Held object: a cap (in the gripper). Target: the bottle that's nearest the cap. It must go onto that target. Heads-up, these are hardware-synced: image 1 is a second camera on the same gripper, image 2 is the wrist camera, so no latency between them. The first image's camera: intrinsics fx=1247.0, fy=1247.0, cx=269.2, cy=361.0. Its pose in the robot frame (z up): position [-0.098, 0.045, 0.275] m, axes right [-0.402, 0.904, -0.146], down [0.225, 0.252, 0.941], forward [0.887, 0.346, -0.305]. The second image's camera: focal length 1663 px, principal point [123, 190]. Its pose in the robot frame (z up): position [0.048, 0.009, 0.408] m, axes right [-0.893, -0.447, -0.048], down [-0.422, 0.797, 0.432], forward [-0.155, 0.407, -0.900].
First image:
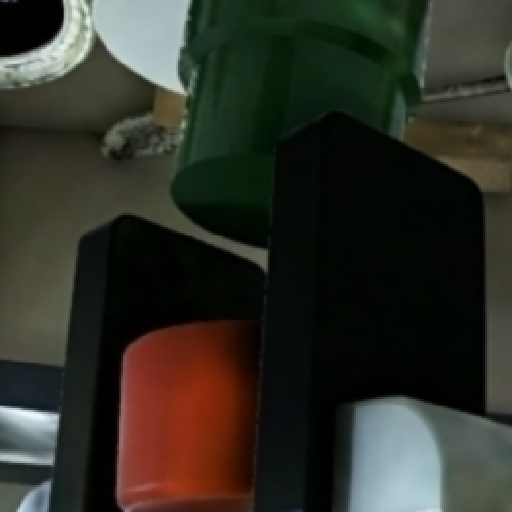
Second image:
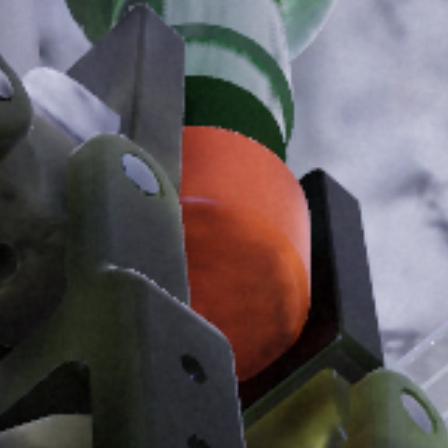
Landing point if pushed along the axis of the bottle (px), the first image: [281, 207]
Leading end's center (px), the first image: [257, 359]
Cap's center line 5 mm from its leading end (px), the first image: [256, 409]
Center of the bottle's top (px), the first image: [280, 208]
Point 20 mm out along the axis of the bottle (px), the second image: [192, 235]
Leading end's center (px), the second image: [195, 221]
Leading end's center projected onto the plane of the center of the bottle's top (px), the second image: [196, 162]

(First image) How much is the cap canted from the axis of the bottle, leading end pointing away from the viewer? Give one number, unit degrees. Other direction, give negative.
-2

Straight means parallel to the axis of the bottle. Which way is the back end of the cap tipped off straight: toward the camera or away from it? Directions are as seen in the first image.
The back end is tipped away from the camera.
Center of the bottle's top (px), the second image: [194, 161]
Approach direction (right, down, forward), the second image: [0.05, -0.43, 0.90]
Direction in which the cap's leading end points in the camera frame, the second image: [0.09, -0.54, 0.84]
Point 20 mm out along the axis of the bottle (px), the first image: [250, 396]
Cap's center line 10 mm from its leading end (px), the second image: [190, 272]

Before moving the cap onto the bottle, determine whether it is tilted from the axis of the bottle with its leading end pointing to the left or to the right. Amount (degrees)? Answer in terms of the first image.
8° left

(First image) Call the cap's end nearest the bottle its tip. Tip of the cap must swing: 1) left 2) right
2
